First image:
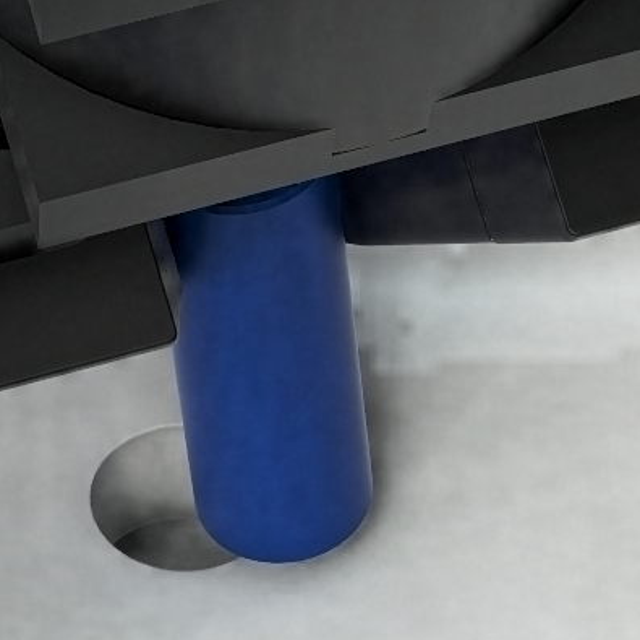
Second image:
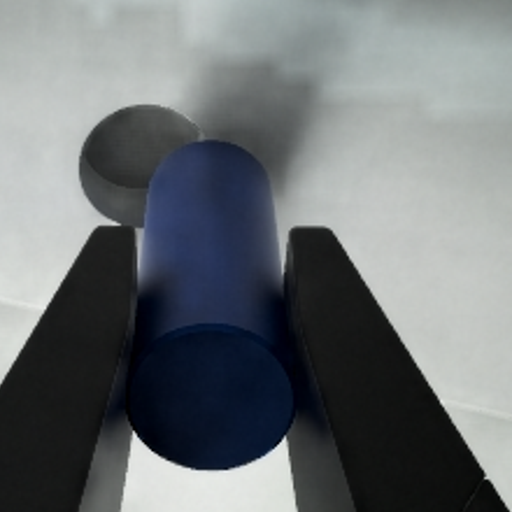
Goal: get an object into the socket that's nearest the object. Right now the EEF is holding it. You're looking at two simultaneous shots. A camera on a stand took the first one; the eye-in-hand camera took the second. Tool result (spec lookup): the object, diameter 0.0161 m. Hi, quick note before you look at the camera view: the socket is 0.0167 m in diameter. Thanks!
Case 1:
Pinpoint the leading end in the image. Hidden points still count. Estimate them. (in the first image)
x=284, y=494
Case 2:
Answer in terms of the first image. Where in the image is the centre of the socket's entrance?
x=184, y=496
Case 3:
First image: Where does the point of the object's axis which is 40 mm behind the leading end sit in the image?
x=245, y=207
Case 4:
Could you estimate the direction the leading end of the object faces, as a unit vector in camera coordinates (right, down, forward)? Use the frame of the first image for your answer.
[0.02, 0.64, 0.77]
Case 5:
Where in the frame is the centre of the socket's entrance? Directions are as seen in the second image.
x=145, y=167
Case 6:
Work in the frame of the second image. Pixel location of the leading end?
x=210, y=197
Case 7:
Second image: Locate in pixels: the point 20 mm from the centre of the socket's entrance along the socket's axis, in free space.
x=156, y=231
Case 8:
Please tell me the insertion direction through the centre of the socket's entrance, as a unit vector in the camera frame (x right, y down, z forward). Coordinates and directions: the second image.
[-0.05, -0.43, 0.90]
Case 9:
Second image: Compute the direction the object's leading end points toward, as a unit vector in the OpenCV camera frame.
[0.06, -0.44, 0.90]
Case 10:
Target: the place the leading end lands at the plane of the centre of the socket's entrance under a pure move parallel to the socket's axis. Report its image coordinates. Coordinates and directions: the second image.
x=208, y=192
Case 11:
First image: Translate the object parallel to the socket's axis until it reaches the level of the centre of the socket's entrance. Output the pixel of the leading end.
x=283, y=508
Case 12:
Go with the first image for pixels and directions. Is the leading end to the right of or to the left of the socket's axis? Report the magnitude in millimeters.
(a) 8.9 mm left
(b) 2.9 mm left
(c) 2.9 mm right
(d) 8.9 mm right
d
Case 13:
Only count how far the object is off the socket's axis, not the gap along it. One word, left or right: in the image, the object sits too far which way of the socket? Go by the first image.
right
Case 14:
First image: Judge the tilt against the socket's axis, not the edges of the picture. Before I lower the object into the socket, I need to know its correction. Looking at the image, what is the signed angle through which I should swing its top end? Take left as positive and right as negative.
-6°
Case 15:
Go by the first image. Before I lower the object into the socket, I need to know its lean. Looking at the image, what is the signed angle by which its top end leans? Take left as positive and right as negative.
6°
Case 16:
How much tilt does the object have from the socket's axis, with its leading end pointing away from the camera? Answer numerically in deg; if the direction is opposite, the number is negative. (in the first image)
2
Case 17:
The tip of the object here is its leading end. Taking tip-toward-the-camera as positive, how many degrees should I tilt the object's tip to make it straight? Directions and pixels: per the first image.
2 degrees
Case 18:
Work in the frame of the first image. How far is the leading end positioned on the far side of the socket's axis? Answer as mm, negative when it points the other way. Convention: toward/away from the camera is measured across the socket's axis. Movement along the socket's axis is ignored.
-1.1
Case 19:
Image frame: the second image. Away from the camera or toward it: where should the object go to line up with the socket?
Toward it
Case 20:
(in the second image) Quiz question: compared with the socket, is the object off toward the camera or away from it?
Away from it
